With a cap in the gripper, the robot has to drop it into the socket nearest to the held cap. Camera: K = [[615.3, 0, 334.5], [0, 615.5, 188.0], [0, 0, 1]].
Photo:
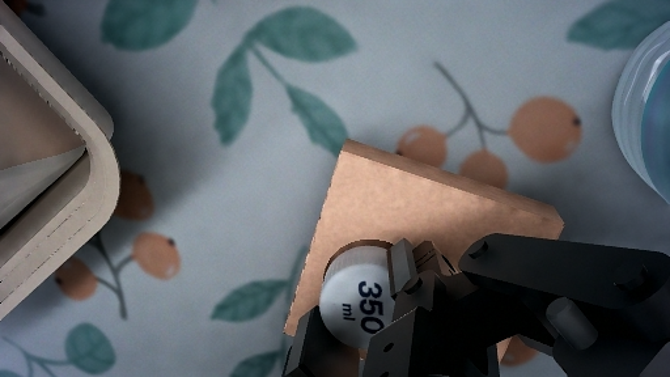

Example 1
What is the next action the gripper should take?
It's lined up and straight, so slide it straight in.
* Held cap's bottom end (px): (369, 287)
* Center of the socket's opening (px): (371, 284)
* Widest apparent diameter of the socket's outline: 98 px
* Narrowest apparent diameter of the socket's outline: 88 px
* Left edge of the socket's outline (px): (323, 276)
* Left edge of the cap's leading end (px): (324, 280)
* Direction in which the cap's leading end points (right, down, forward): [0.10, -0.30, 0.95]
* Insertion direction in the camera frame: [0.13, -0.31, 0.94]
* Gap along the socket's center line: 2.2 mm
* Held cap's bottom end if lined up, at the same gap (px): (370, 287)
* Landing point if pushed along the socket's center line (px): (369, 284)
